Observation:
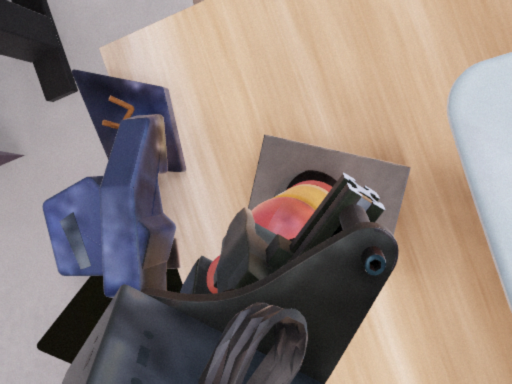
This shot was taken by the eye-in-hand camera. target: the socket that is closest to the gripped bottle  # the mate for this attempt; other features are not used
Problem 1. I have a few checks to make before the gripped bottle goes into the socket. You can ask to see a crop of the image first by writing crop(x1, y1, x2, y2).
crop(190, 150, 370, 330)
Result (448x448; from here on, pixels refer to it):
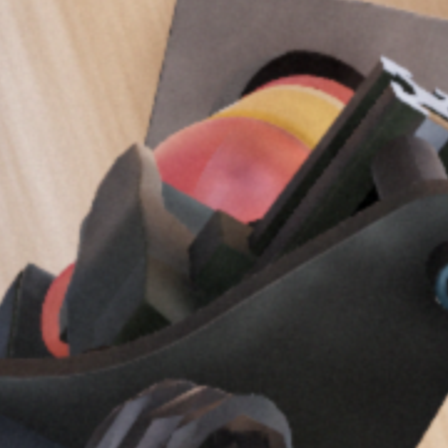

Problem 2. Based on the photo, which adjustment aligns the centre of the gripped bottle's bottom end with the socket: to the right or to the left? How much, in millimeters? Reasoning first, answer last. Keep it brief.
Leading end at [307, 160], socket at [298, 146]
Gap along the axis ≈ 3.4 mm
Pushed straight in, it lands at [309, 159]
Its miss has a component of 11.5 px to the right
Scale that way ≈ 5.2 px/mm
Offset = 11.5 / 5.2 = 2.2 mm
Answer: left, 2.2 mm

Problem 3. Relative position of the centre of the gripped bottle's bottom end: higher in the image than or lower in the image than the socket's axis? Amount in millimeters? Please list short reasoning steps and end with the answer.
Leading end at [307, 160], socket at [298, 146]
Gap along the axis ≈ 3.4 mm
Pushed straight in, it lands at [309, 159]
Its miss has a component of 12.4 px toward the bottom of the picture
Scale that way ≈ 5.2 px/mm
Offset = 12.4 / 5.2 = 2.4 mm
Answer: lower, 2.4 mm

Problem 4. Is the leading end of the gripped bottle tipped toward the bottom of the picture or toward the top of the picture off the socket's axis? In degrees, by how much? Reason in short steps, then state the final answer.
Leading end at [307, 160]
30 mm back along its center line: [268, 194]
If it were straight, that would be at [284, 178]
The difference has a component of 17.0 px toward the bottom of the picture
At about 5.88 px/mm, that's 17.0 / 5.88 = 2.9 mm
Its rear end leans asin(2.9 / 30) = 6° that way, so its leading end points toward the top of the picture
Answer: up, 6°

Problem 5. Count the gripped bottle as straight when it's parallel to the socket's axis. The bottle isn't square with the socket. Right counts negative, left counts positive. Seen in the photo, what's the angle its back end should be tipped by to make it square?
-5°

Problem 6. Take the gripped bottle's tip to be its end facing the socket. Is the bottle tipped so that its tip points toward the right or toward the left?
Its tip points toward the right.
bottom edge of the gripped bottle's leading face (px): [308, 245]
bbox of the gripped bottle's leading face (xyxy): [224, 74, 394, 244]
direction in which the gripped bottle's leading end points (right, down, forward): [0.31, -0.15, 0.94]
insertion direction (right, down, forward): [0.22, -0.06, 0.97]
